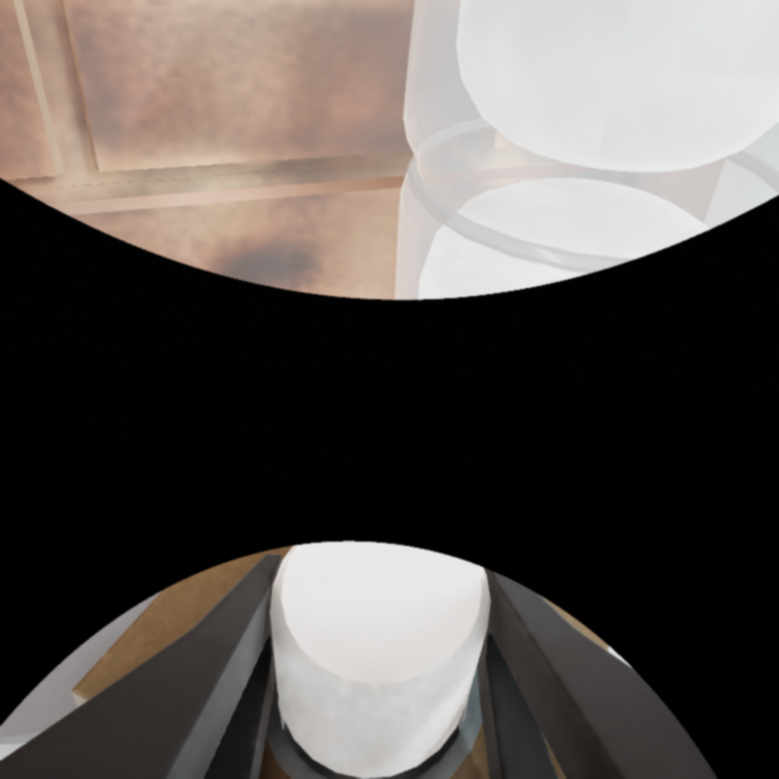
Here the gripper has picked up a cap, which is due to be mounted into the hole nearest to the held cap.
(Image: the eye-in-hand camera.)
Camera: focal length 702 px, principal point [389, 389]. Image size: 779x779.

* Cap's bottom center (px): [374, 671]
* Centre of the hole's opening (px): [374, 683]
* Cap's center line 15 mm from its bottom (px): [378, 629]
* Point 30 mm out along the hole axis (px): [380, 587]
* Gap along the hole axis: 5 mm
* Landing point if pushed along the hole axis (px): [373, 685]
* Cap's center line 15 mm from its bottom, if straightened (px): [377, 624]
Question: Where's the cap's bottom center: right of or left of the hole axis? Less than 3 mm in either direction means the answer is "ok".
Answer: ok
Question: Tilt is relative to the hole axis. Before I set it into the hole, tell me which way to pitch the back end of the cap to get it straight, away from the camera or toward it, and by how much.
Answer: Away from the camera by 4°
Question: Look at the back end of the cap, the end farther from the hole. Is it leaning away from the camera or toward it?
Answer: Toward it
